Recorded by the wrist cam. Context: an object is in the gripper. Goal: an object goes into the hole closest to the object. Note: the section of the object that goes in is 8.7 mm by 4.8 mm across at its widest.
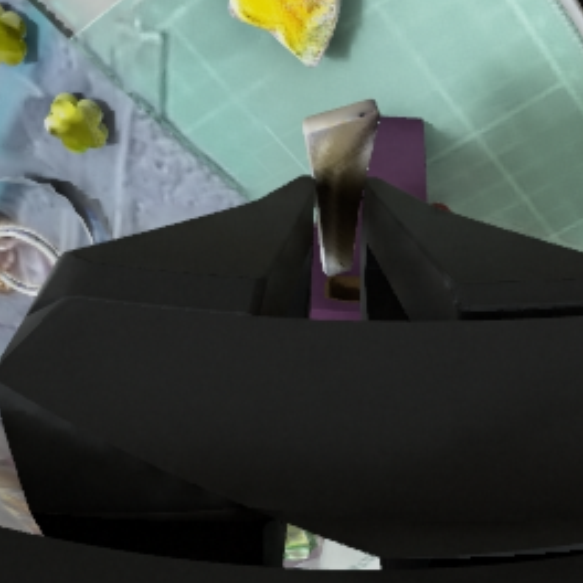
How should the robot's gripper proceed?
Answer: Tilt the object's back end 7 degrees farther from the camera, pivoting on its leading end. Twist it 18 degrees clockwise, as seen from its back end. Shift the object 4 mm right and 2 mm closer to the camera. Then guide it straight in.
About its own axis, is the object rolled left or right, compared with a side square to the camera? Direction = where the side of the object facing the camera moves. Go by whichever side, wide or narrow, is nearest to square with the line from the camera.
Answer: Right
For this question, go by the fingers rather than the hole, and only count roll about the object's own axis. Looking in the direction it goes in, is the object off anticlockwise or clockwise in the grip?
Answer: anticlockwise
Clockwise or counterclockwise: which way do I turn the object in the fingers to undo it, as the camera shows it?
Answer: clockwise
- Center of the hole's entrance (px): [353, 289]
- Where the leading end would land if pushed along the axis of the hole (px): [335, 282]
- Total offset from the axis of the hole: 4 mm
